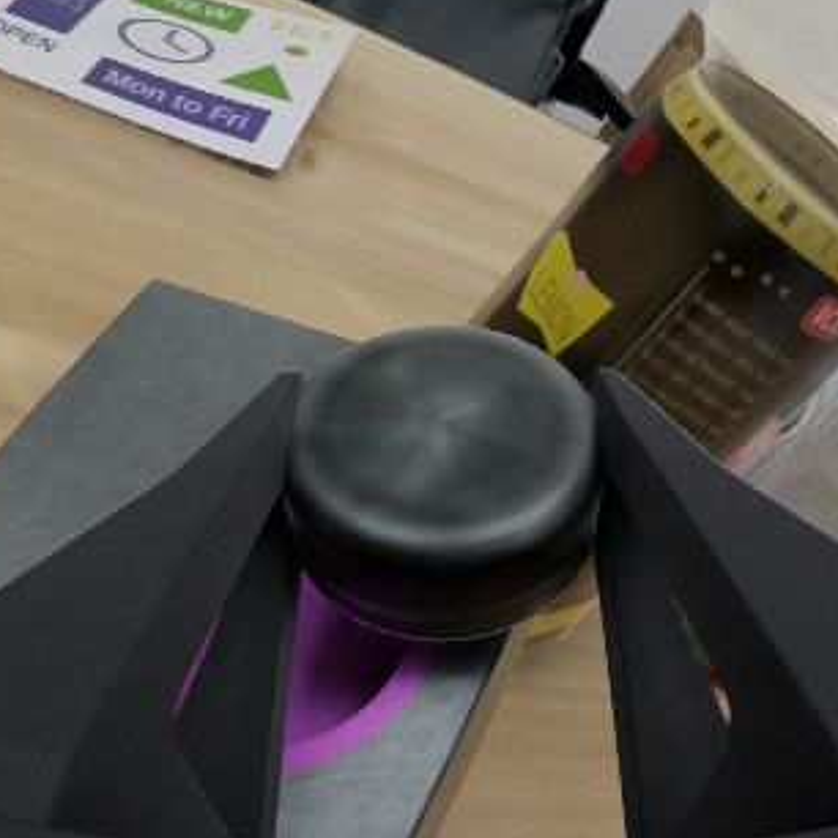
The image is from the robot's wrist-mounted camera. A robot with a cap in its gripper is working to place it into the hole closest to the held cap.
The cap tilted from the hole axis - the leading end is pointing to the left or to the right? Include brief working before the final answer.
Leading end at (443, 510)
10 mm back along its center line: (442, 463)
If it were straight, that would be at (441, 468)
The difference has a component of 2.8 px to the right
At about 7.73 px/mm, that's 2.8 / 7.73 = 0.4 mm
Its tail end leans asin(0.4 / 10) = 2° that way, so its leading end points to the left
So: left
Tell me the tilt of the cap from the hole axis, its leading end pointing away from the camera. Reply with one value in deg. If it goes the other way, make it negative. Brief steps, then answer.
Leading end at (443, 510)
10 mm back along its center line: (442, 463)
If it were straight, that would be at (441, 468)
The difference has a component of 5.0 px further from the camera
At about 6.34 px/mm, that's 5.0 / 6.34 = 0.8 mm
Its tail end leans asin(0.8 / 10) = 5° that way, so its leading end points nearer to the camera
So: -5
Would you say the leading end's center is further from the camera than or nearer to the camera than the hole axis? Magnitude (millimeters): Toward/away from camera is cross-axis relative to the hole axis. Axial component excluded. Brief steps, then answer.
Leading end at (443, 510), hole at (256, 598)
Gap along the axis ≈ 10.8 mm
Pushed straight in, it lands at (445, 550)
Its miss has a component of 6.1 px further from the camera
Scale that way ≈ 5.92 px/mm
Offset = 6.1 / 5.92 = 1.0 mm
So: further, 1.0 mm
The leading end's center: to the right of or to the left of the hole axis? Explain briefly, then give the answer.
Leading end at (443, 510), hole at (256, 598)
Gap along the axis ≈ 10.8 mm
Pushed straight in, it lands at (445, 550)
Its miss has a component of 195.5 px to the right
Scale that way ≈ 6.87 px/mm
Offset = 195.5 / 6.87 = 28.5 mm
So: right
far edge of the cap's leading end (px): (407, 407)
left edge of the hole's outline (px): (106, 626)
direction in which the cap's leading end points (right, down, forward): [0.01, 0.78, 0.63]
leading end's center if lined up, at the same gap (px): (240, 562)
